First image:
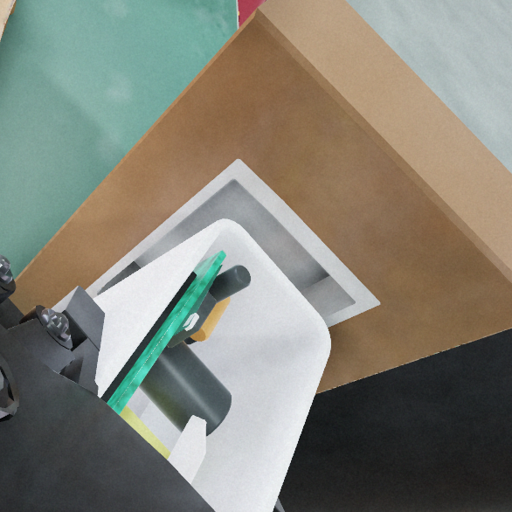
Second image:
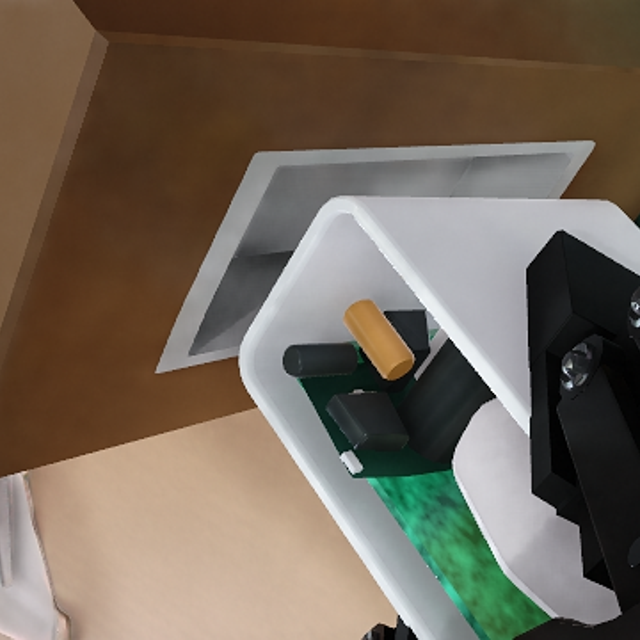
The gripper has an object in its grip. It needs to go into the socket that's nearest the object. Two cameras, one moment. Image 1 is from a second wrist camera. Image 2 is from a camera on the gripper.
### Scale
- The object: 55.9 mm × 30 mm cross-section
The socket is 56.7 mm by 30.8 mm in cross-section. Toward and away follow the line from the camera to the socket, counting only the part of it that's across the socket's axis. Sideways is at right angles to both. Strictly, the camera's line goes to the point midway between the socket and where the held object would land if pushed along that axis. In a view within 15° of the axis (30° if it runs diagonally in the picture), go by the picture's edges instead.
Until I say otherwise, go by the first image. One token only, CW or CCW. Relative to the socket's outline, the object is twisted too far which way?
CW

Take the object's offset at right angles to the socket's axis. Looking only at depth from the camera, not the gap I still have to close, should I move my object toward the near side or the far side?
Toward the near side.

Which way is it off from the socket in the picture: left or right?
Left

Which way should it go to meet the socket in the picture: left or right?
Right

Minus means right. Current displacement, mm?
0.8 mm
